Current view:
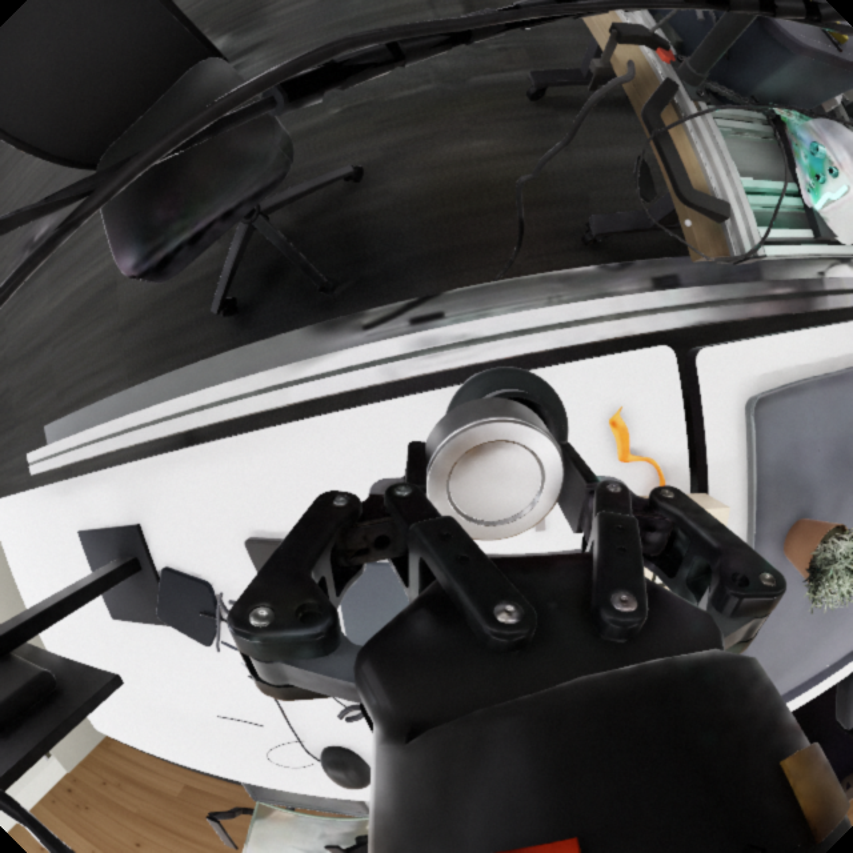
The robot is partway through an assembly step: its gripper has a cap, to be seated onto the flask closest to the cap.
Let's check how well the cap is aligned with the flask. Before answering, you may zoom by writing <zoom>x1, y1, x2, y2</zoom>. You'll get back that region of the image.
<zoom>370, 330, 650, 610</zoom>
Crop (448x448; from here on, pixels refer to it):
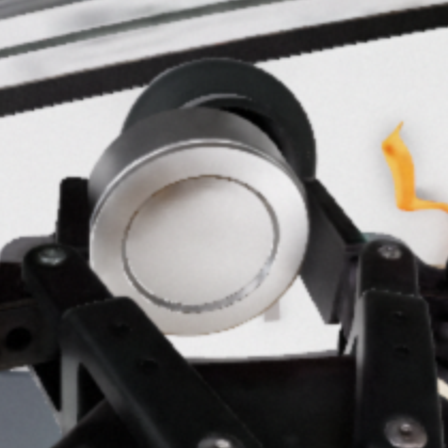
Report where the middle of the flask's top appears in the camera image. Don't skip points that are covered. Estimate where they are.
x=230, y=181
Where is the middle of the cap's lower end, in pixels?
x=188, y=205
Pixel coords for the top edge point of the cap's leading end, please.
x=195, y=105
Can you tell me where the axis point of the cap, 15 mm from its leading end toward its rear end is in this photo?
x=197, y=234
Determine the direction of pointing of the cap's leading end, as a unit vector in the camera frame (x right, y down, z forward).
[-0.01, -0.40, 0.92]
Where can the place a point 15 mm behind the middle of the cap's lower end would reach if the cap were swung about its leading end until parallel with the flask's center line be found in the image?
x=190, y=218
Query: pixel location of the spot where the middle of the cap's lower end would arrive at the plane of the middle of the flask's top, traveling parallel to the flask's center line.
x=186, y=196
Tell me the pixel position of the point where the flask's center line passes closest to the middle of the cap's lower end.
x=235, y=189
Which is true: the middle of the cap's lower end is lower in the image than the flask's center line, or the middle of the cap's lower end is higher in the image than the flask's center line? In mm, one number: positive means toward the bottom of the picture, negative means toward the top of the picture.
4.4
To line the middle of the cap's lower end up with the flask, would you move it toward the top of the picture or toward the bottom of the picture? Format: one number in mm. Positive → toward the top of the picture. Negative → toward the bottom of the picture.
4.4
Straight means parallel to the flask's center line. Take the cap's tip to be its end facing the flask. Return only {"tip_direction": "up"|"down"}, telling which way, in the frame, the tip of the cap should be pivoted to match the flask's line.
{"tip_direction": "down"}
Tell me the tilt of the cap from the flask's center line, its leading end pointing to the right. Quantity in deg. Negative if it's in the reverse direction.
-6.8
